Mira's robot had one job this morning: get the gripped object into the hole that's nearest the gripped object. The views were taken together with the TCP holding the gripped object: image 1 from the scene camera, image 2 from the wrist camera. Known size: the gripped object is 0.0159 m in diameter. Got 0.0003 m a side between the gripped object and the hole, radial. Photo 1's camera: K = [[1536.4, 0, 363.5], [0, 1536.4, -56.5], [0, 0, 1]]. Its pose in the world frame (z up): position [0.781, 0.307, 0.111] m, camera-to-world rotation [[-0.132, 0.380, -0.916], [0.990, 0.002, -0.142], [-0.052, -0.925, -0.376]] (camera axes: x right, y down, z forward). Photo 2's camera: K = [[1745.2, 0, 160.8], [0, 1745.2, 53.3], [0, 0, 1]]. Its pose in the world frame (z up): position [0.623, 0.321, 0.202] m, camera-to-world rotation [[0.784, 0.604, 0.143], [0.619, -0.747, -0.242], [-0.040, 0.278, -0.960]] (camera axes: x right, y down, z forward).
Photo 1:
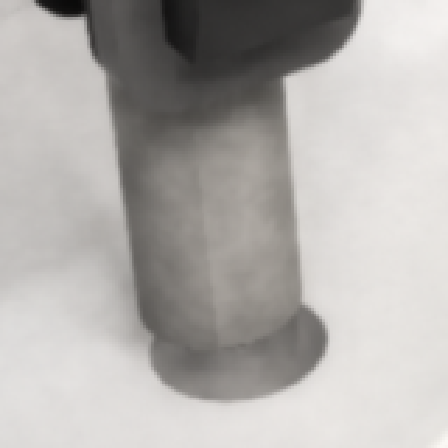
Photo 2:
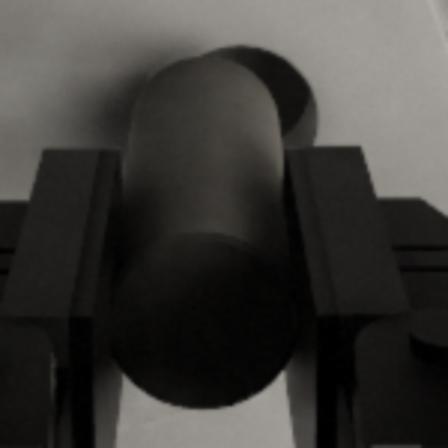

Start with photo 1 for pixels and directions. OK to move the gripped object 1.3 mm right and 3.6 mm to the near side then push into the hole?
Yes. It's already straight, so go ahead.
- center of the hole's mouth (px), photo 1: (238, 342)
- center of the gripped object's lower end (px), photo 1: (221, 301)
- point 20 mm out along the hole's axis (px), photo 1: (220, 161)
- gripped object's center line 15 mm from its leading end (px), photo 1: (206, 169)
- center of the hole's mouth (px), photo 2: (239, 120)
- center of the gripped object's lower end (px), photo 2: (205, 125)
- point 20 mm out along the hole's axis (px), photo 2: (240, 184)
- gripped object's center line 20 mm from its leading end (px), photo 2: (204, 192)
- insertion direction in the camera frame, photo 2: [0.04, -0.28, 0.96]
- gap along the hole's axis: 2.4 mm
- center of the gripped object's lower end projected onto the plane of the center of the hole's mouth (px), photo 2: (205, 118)
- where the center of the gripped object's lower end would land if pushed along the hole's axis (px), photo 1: (223, 322)

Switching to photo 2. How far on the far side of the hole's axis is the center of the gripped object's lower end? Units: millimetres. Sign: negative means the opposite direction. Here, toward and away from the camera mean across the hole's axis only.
-0.2
